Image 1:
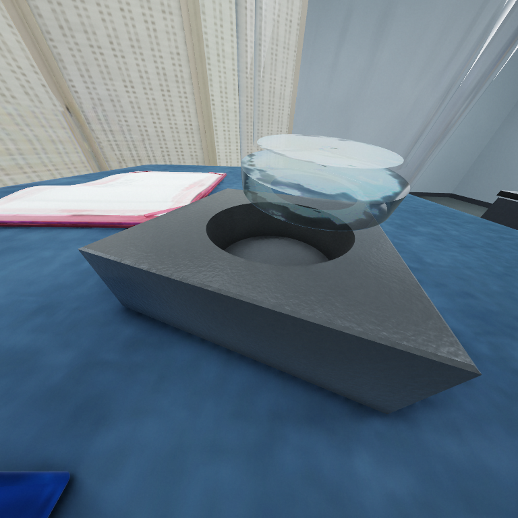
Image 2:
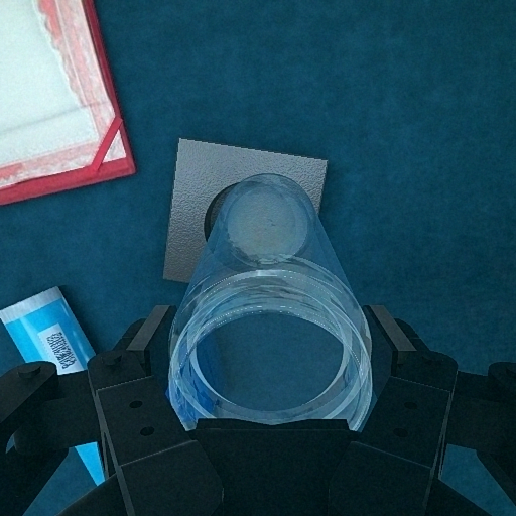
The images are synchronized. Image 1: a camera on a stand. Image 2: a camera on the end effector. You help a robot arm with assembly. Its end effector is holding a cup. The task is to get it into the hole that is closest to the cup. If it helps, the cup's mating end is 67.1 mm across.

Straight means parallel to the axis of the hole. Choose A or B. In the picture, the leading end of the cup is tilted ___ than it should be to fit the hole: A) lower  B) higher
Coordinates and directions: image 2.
B
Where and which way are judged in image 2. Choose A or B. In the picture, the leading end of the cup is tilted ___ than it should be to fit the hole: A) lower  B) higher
B
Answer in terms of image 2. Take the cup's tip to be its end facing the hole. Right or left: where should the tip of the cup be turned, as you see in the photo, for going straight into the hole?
right
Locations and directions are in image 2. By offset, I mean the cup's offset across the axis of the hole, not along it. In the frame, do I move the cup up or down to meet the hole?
down
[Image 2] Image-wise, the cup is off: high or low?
High
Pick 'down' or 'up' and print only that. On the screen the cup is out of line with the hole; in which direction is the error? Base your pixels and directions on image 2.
up
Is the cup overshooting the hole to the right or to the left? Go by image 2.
right
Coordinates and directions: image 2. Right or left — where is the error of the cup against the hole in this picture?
Right
